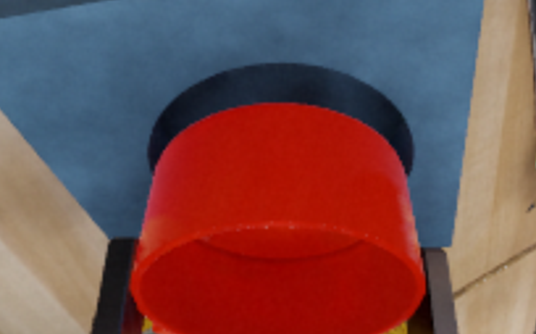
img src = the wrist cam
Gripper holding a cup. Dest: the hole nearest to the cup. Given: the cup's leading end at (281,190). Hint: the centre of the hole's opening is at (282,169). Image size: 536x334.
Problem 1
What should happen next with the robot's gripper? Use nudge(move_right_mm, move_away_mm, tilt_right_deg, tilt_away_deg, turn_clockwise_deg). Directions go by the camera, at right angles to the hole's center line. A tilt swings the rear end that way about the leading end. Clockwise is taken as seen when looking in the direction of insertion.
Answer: nudge(0.5, -4.0, 1, -1, 0)
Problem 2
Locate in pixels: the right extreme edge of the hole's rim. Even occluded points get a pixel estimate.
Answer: (411,168)
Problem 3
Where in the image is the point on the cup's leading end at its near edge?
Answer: (279,98)
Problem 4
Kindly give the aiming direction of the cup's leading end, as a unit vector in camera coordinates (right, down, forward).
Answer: [-0.02, -0.84, 0.55]
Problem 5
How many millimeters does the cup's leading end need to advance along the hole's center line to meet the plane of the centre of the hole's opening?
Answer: 4 mm
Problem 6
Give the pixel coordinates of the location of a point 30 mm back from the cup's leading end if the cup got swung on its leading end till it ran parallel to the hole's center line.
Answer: (282,282)
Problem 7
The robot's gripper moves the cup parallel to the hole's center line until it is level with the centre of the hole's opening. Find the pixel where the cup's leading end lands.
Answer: (281,178)
